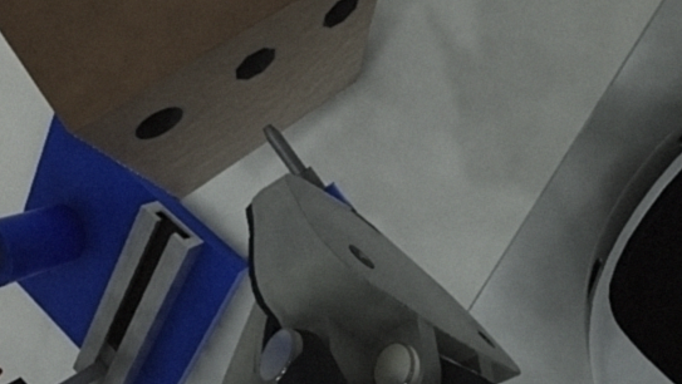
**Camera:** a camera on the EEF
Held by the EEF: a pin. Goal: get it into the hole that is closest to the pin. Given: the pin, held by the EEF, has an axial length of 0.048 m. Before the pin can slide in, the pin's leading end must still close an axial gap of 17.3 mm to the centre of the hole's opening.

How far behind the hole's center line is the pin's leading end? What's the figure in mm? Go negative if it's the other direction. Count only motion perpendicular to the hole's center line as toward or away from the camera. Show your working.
Leading end at (266, 126), hole at (255, 64)
Gap along the axis ≈ 17.3 mm
Pushed straight in, it lands at (228, 76)
Its miss has a component of 5.7 px toward the viewer
Scale that way ≈ 1.63 px/mm
Offset = 5.7 / 1.63 = 3.5 mm
Final answer: -3.5
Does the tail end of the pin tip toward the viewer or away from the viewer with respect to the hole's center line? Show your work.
Leading end at (266, 126)
10 mm back along its center line: (289, 157)
If it were straight, that would be at (289, 156)
The difference has a component of 1.5 px away from the viewer
At about 0.89 px/mm, that's 1.5 / 0.89 = 1.7 mm
Its tail end leans asin(1.7 / 10) = 10° that way, so its leading end points toward the viewer
Final answer: away
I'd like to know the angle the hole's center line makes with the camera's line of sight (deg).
65 deg
